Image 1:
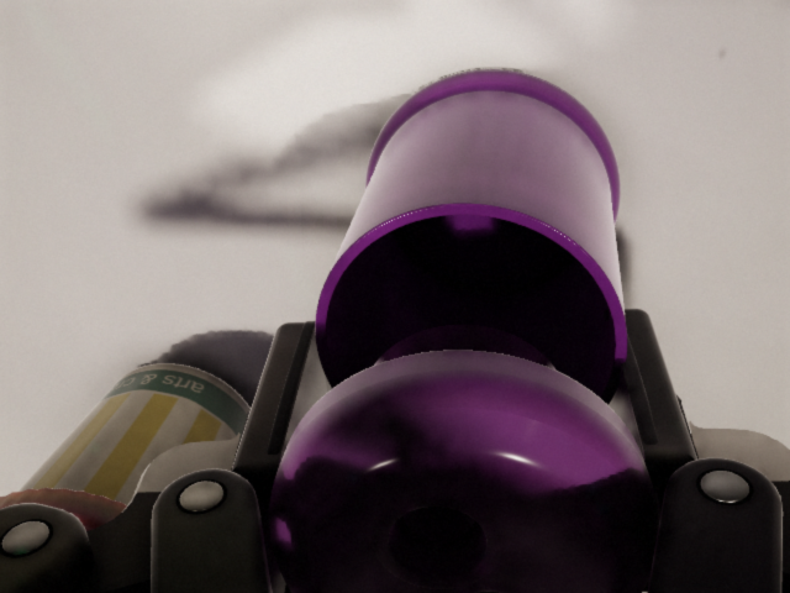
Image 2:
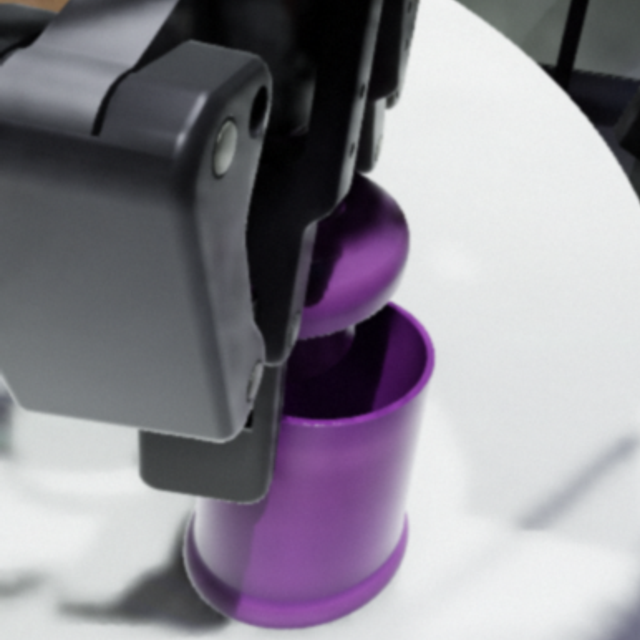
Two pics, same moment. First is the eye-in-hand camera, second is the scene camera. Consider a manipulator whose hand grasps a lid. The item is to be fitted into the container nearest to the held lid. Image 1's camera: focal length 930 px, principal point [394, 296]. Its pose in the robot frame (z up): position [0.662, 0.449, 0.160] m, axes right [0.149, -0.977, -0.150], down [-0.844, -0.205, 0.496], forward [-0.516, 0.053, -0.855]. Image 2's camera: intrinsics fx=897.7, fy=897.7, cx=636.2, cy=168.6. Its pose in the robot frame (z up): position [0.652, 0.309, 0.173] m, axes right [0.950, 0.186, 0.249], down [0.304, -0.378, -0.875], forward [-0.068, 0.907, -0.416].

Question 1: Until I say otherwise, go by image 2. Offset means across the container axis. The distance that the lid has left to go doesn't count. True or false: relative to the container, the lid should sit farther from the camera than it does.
False
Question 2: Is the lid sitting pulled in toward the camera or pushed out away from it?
Pushed out away from the camera, 2.9 mm.
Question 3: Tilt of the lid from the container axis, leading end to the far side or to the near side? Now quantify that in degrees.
far side, 3.8°
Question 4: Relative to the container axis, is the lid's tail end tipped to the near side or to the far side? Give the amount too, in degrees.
near side, 3.8°
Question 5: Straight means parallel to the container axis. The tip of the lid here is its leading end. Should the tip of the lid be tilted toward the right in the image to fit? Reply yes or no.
no
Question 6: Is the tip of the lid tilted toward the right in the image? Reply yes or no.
yes
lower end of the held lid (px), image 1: [463, 411]
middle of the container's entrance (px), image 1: [467, 346]
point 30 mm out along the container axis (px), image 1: [444, 496]
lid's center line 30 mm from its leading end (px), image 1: [459, 575]
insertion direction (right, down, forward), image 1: [0.15, -0.50, 0.85]
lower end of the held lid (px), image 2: [276, 331]
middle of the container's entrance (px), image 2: [325, 348]
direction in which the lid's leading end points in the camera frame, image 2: [-0.23, 0.84, 0.48]
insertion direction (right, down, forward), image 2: [-0.25, 0.87, 0.42]
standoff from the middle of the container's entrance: 1.4 mm
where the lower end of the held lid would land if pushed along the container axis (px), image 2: [276, 336]
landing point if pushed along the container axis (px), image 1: [464, 405]
